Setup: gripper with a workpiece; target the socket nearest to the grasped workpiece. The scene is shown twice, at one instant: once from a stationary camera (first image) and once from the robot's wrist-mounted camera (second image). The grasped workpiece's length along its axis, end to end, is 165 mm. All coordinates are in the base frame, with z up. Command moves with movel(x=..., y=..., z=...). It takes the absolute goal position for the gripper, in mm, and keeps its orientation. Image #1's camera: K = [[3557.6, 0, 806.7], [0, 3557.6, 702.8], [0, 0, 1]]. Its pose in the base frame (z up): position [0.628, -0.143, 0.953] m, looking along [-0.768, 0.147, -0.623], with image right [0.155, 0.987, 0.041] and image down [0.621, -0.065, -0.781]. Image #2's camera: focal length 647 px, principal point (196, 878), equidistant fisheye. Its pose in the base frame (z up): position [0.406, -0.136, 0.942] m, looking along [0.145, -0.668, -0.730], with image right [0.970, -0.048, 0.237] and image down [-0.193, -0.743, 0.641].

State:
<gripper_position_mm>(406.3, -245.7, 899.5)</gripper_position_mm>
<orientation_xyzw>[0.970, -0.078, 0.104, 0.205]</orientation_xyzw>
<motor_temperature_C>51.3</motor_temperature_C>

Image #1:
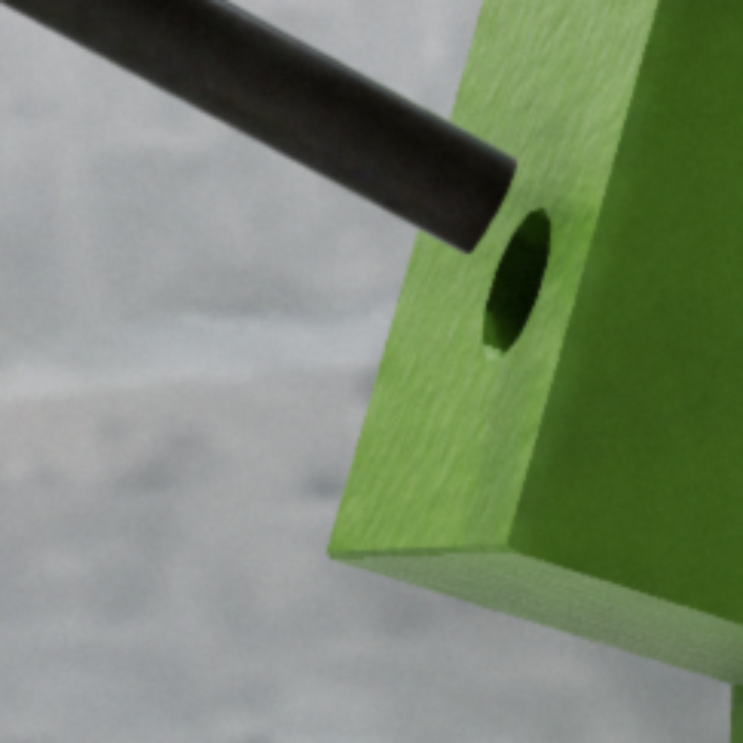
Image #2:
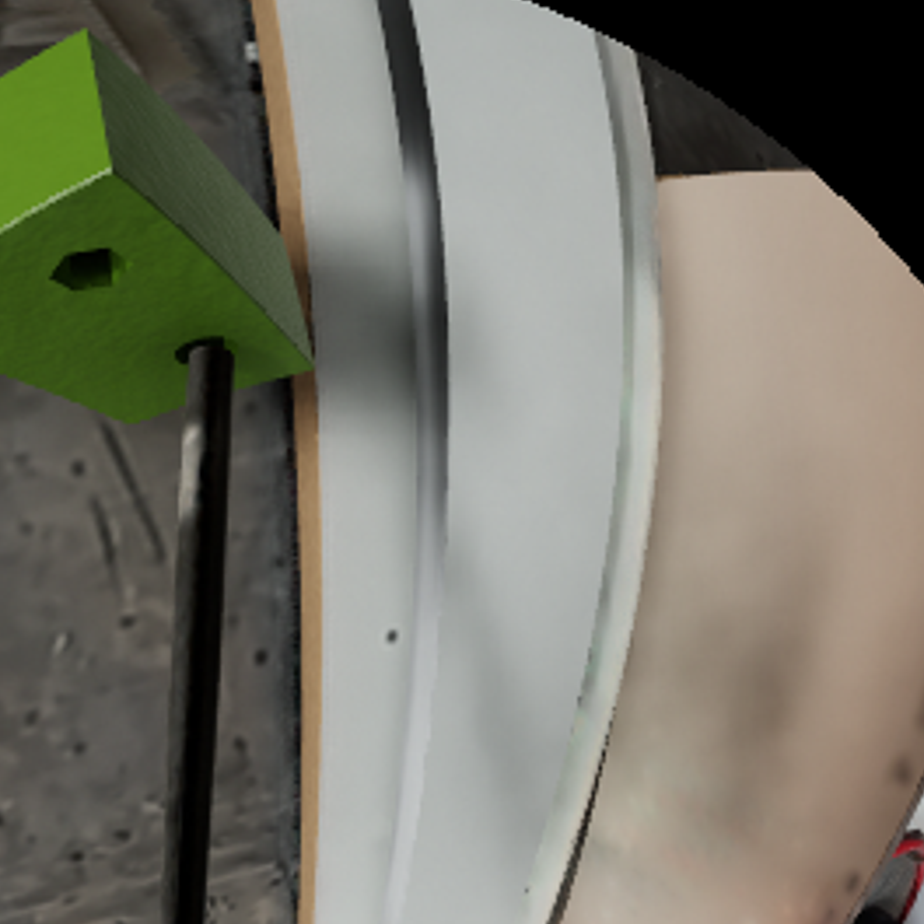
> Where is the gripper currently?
(406.3, -245.7, 899.5)
